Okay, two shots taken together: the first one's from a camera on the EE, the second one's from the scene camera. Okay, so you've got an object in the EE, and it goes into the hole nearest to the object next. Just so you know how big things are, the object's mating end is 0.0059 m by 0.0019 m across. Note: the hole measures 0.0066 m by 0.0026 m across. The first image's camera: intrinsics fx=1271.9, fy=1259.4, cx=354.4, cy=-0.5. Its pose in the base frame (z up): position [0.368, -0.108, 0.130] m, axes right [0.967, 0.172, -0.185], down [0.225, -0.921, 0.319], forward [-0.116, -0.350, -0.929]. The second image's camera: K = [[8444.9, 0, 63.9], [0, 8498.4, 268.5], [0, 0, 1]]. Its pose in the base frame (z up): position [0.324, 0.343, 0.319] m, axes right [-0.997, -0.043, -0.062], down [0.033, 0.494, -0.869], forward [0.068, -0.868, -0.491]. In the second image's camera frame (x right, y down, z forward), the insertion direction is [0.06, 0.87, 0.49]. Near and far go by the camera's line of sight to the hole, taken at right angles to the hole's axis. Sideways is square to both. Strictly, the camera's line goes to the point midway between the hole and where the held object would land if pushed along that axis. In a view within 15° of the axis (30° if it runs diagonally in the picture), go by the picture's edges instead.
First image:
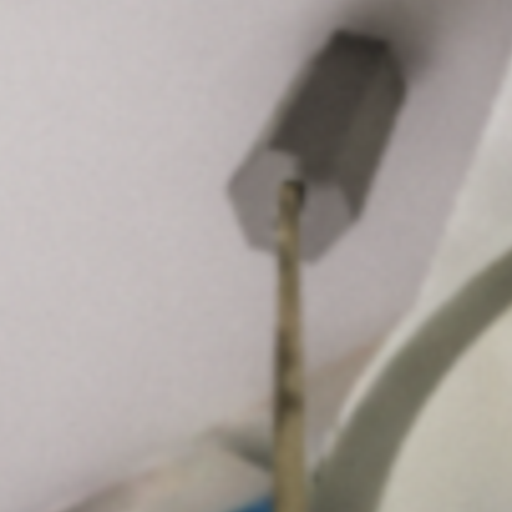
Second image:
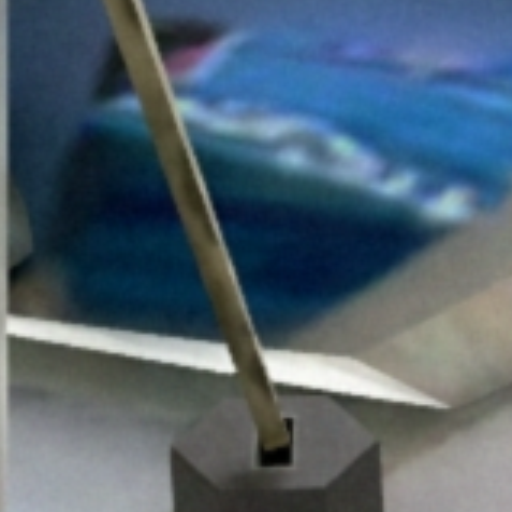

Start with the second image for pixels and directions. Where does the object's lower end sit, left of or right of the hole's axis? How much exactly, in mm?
0.2 mm right
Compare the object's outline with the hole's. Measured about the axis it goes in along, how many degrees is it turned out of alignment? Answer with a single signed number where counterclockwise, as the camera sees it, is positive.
+9 degrees
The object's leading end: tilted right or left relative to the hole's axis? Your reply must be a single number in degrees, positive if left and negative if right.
-13
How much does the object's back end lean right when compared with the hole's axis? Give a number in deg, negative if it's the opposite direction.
-13
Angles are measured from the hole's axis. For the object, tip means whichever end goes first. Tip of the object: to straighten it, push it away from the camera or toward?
Toward
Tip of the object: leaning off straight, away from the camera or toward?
Away
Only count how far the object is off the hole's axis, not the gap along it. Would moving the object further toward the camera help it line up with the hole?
No
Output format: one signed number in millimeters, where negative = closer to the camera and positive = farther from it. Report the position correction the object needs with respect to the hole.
3.0
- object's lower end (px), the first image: (288, 190)
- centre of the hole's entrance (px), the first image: (290, 207)
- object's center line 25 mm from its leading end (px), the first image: (287, 298)
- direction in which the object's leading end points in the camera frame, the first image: [-0.05, -0.24, 0.97]
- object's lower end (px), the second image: (276, 443)
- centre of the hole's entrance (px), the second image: (274, 442)
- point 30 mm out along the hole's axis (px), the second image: (253, 73)
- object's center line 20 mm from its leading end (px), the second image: (201, 225)
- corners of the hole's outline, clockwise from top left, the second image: (257, 419), (293, 418), (291, 465), (255, 466)
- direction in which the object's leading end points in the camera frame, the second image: [0.28, 0.77, 0.57]
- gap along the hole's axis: 1.7 mm
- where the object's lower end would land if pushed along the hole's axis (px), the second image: (277, 463)
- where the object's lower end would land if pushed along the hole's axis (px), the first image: (291, 183)
